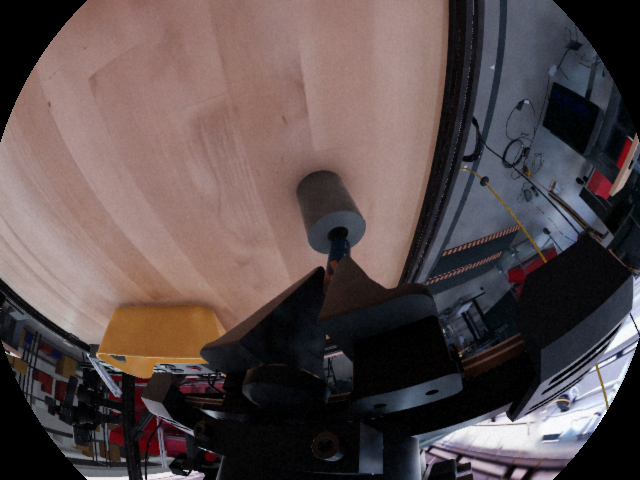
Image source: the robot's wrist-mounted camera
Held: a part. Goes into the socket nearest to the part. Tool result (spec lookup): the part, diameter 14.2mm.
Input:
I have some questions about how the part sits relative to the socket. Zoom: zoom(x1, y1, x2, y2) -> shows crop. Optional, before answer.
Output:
zoom(280, 190, 380, 290)
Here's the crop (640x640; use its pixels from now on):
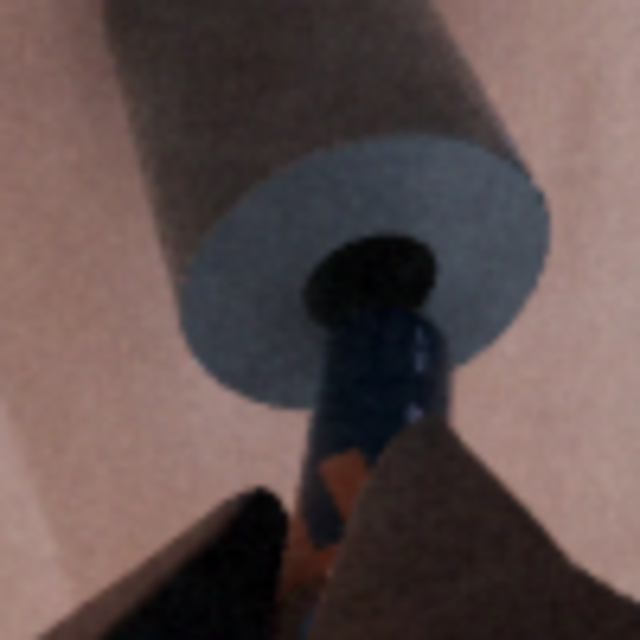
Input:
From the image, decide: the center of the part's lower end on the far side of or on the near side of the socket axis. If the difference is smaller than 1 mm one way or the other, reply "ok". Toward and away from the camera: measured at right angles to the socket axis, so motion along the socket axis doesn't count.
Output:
far side
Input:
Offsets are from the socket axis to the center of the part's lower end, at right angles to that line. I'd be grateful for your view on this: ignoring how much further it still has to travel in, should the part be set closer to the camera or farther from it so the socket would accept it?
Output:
closer
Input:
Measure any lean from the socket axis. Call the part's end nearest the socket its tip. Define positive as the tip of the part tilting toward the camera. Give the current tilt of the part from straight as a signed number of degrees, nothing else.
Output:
-27
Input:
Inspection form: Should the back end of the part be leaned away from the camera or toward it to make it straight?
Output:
The back end should be leaned 27° away from the camera.
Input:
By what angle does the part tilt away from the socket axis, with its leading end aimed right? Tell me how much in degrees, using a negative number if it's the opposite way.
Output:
12
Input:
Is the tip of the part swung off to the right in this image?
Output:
Yes.
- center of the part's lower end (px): (387, 362)
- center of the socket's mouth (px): (370, 285)
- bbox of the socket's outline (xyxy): [302, 233, 437, 334]
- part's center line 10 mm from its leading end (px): (382, 406)
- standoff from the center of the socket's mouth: 4.2 mm
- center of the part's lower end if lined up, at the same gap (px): (382, 313)
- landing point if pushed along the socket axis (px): (376, 334)
